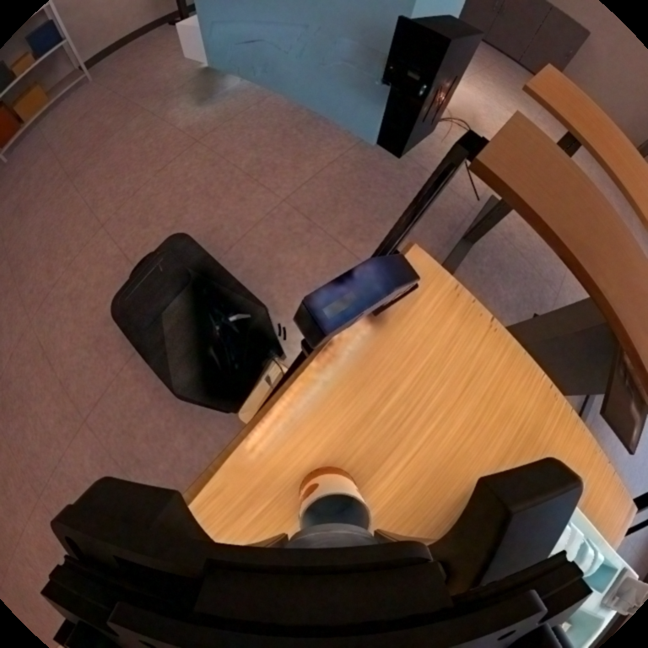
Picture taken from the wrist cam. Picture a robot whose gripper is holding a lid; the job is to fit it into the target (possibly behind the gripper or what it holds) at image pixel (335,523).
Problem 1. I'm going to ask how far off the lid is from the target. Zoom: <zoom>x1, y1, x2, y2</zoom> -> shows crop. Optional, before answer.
<zoom>210, 430, 410, 630</zoom>
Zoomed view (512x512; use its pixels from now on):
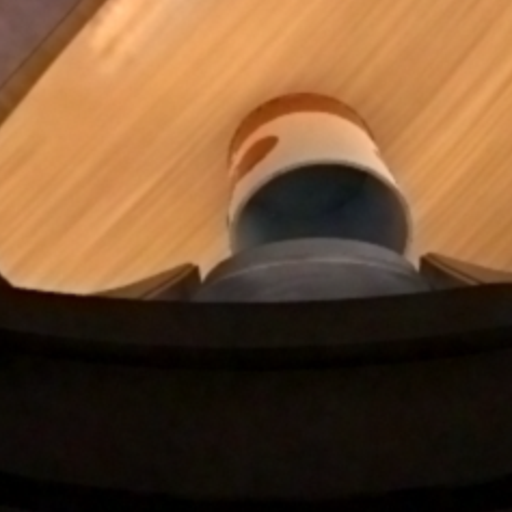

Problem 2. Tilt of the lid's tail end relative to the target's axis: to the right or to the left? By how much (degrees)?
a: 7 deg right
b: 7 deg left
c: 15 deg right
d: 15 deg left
b

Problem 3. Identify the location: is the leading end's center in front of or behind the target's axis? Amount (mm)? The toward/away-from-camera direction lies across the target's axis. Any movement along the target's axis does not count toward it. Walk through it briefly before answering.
Leading end at (310, 296), target at (322, 239)
Gap along the axis ≈ 41.2 mm
Pushed straight in, it lands at (294, 210)
Its miss has a component of 33.0 px toward the viewer
Scale that way ≈ 3.5 px/mm
Offset = 33.0 / 3.5 = 9.4 mm
So: In front, 9.4 mm

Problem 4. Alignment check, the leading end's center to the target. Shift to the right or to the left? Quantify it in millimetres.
Right, 4.9 mm

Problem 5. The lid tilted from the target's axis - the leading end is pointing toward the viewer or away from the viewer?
Toward

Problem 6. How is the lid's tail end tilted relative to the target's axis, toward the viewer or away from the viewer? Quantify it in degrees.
Away, 26 deg
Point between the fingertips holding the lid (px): (303, 277)
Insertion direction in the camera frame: [-0.07, 0.20, 0.98]
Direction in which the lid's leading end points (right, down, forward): [-0.02, -0.26, 0.97]
